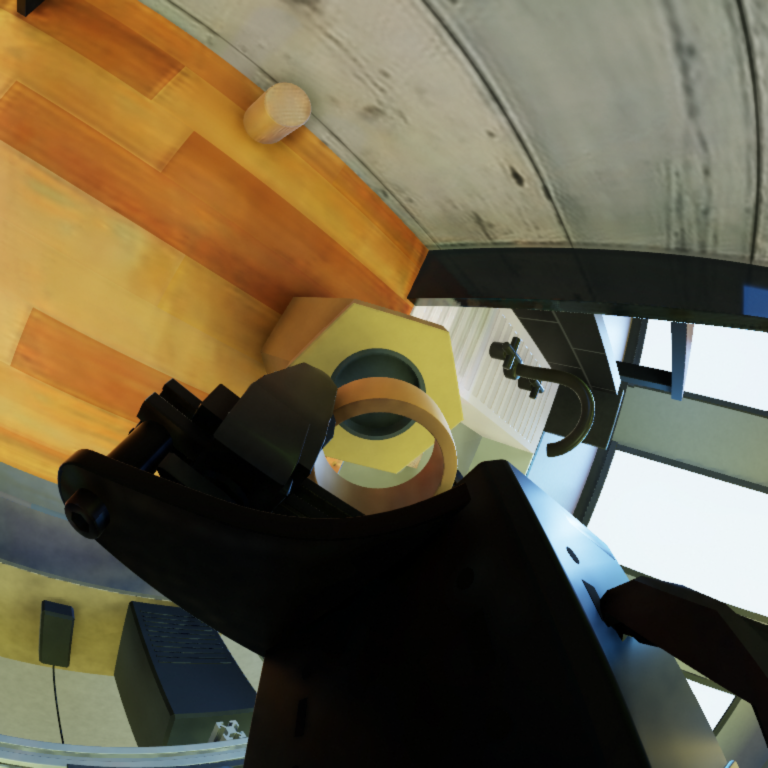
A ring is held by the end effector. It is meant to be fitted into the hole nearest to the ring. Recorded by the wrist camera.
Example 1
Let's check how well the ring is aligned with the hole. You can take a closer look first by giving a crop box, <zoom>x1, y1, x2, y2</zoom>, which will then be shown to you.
<zoom>110, 180, 480, 550</zoom>
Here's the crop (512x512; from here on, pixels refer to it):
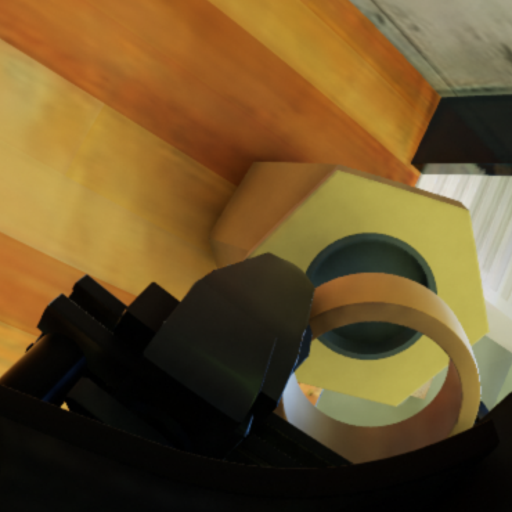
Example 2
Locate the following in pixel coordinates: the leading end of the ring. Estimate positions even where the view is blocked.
(371, 363)
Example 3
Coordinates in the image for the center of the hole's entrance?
(368, 299)
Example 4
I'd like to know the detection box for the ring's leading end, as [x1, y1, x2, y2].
[275, 271, 467, 439]
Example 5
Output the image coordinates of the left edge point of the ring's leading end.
(275, 367)
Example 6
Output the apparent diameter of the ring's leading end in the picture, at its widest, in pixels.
192 px
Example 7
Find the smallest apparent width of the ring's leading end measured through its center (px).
168 px
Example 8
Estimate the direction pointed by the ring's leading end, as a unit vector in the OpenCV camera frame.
[-0.03, -0.35, 0.94]
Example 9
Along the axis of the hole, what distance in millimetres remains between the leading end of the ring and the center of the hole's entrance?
68.8 mm
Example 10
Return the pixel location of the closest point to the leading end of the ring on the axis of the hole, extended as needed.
(375, 415)
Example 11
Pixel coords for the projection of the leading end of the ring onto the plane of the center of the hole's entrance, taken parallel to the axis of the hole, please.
(365, 261)
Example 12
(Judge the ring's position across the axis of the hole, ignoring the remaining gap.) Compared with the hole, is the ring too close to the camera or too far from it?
Too close
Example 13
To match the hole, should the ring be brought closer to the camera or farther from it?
Farther
